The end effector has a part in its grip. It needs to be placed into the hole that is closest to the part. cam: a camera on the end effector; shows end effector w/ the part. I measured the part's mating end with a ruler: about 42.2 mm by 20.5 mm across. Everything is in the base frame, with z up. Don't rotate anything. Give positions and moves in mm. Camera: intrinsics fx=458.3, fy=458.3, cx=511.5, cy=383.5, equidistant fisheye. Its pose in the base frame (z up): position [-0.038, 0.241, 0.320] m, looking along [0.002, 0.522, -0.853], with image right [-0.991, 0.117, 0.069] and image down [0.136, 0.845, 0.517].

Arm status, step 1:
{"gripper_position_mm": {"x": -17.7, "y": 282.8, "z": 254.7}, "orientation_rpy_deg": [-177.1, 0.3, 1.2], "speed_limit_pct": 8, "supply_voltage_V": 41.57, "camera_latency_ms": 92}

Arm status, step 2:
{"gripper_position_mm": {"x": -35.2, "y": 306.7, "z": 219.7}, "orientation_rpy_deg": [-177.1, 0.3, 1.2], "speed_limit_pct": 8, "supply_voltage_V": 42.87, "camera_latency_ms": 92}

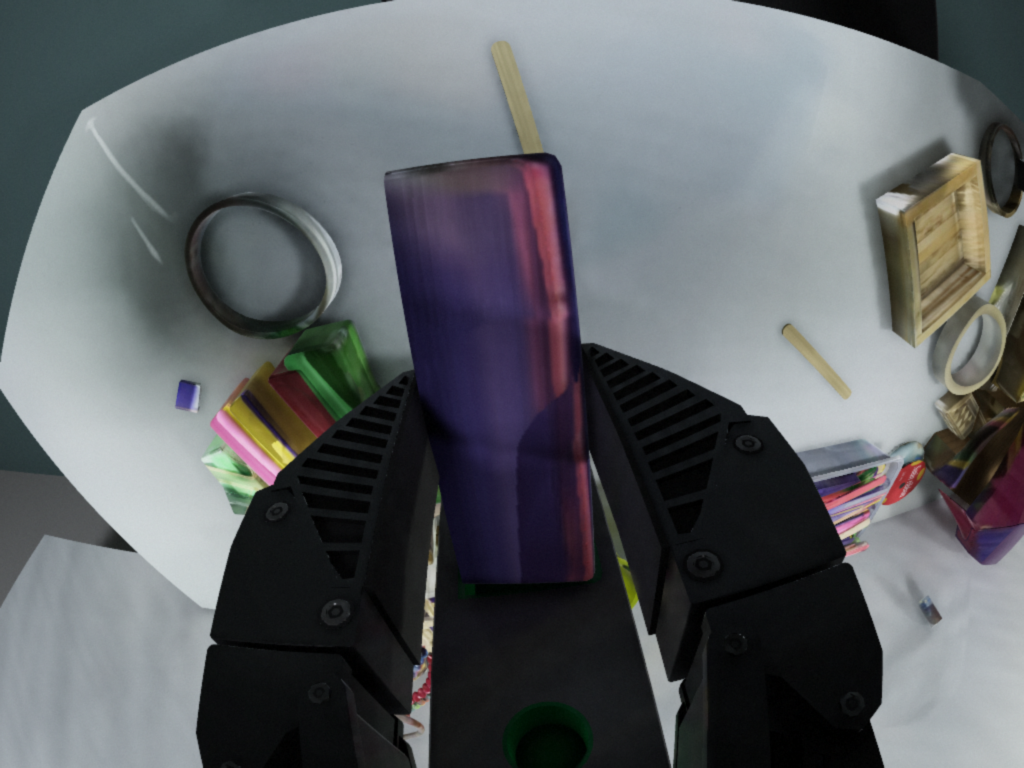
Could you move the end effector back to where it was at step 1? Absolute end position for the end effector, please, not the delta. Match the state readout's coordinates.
{"x": -17.7, "y": 282.8, "z": 254.7}
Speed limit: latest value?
8%
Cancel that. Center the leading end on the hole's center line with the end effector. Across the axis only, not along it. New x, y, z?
{"x": -34.8, "y": 306.7, "z": 217.8}
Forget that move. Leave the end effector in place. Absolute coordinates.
{"x": -35.2, "y": 306.7, "z": 219.7}
